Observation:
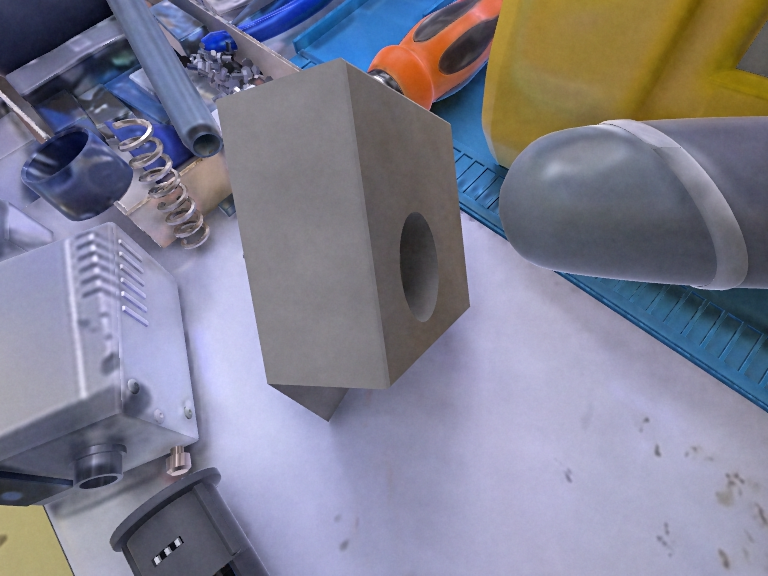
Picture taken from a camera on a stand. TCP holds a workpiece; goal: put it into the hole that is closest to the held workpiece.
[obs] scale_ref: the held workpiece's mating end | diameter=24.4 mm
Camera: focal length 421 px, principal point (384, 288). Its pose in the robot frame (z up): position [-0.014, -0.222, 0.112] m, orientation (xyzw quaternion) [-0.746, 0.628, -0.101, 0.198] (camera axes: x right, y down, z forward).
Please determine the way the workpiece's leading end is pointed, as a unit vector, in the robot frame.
[0.07, 0.97, -0.22]
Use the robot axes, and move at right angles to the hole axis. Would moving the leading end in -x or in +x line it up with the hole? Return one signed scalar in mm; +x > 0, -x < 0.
-3.3
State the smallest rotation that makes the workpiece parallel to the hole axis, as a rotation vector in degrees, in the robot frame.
[-6, 2, 7]
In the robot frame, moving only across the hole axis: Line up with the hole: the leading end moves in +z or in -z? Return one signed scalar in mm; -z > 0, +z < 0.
15.3
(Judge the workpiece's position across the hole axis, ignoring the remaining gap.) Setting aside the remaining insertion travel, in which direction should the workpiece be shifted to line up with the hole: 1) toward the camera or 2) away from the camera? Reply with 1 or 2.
2
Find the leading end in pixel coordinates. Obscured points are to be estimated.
(501, 200)
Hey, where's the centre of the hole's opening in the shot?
(421, 266)
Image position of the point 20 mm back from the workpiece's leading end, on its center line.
(622, 203)
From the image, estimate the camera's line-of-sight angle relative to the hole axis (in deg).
70
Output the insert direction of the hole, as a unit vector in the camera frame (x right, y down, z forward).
[-0.90, 0.06, 0.42]
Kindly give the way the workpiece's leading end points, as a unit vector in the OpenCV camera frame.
[-0.92, -0.10, 0.39]
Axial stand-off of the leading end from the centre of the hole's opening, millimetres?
21.4 mm
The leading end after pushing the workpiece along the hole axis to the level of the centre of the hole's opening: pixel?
(397, 215)
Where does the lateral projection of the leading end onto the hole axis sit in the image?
(514, 258)
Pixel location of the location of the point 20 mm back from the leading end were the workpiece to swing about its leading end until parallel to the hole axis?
(623, 183)
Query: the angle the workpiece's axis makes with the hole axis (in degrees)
9
